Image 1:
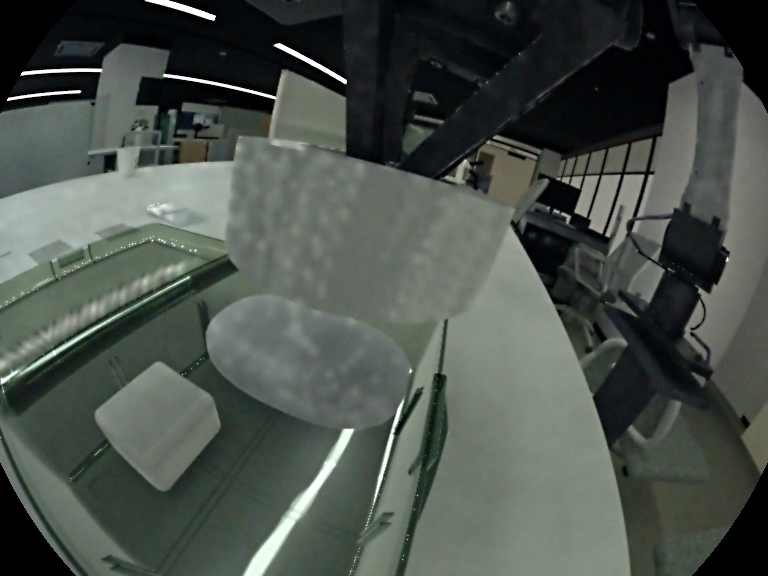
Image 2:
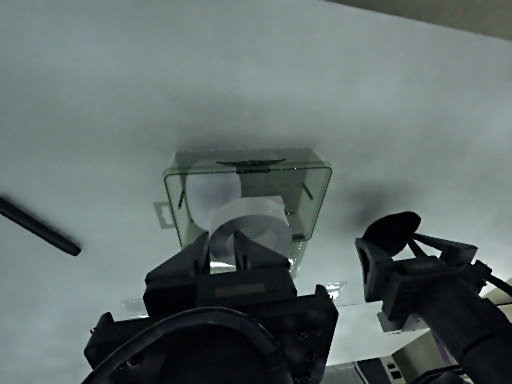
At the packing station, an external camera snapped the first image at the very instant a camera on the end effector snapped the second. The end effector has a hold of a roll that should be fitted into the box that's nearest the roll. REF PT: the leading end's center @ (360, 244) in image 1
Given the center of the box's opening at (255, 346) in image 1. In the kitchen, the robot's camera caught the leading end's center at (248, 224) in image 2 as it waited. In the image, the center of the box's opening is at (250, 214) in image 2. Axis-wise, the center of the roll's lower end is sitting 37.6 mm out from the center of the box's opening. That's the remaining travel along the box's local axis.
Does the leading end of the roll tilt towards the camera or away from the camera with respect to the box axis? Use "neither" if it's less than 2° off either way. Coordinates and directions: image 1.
neither
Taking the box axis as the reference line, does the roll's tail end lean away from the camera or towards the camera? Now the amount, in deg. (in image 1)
1.2° towards
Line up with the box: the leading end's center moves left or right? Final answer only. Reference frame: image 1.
Left
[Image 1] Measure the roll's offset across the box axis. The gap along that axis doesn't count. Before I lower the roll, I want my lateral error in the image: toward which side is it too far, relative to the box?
The right.
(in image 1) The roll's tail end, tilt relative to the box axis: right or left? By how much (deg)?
2.7° right
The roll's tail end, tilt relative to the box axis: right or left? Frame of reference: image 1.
Right
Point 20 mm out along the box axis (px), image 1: (255, 289)
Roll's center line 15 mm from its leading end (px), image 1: (376, 186)
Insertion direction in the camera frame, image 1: [-0.22, 0.88, 0.42]
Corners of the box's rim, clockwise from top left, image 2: (163, 175), (332, 167), (309, 240), (183, 252)
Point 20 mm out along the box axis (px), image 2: (253, 228)
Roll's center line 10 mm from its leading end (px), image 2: (249, 233)
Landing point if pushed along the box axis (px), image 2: (243, 197)
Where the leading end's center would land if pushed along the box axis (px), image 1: (339, 360)
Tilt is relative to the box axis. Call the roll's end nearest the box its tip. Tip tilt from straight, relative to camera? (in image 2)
2.9° away from the camera.
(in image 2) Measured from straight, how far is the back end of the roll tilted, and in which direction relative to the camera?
2.9°, toward the camera
